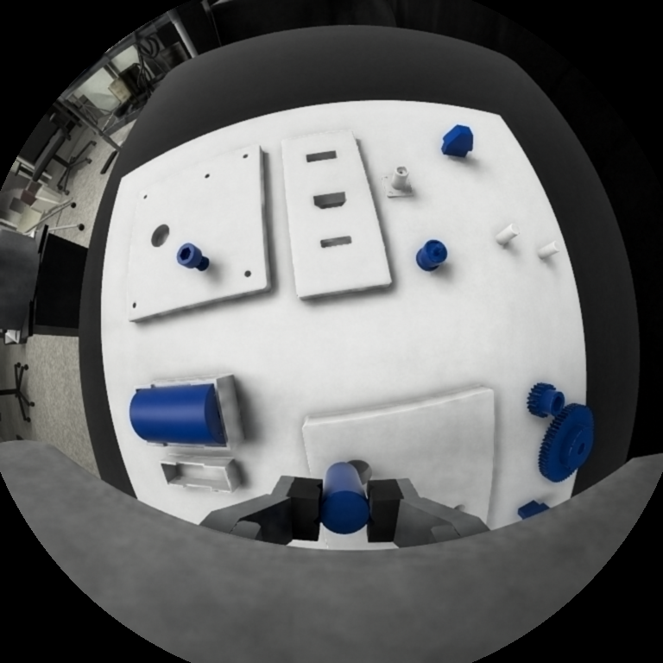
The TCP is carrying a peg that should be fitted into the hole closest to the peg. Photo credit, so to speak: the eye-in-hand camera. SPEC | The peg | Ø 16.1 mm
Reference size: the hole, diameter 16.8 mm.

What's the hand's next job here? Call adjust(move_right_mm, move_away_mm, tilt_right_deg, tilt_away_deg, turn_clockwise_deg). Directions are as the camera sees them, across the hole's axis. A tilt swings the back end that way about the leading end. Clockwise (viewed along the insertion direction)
adjust(7.2, 1.8, -2, 16, 0)
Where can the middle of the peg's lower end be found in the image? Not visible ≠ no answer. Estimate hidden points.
(341, 476)
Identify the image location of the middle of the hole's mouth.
(356, 473)
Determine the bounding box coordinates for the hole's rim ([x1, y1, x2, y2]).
[339, 460, 372, 486]
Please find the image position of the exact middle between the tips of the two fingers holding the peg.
(344, 494)
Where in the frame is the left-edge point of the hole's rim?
(339, 474)
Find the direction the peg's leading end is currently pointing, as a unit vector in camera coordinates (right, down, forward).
[0.02, 0.32, 0.95]
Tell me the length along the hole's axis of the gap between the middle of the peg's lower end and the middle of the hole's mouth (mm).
6 mm
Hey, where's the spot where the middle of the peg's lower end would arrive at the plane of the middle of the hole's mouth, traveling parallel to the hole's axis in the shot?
(342, 471)
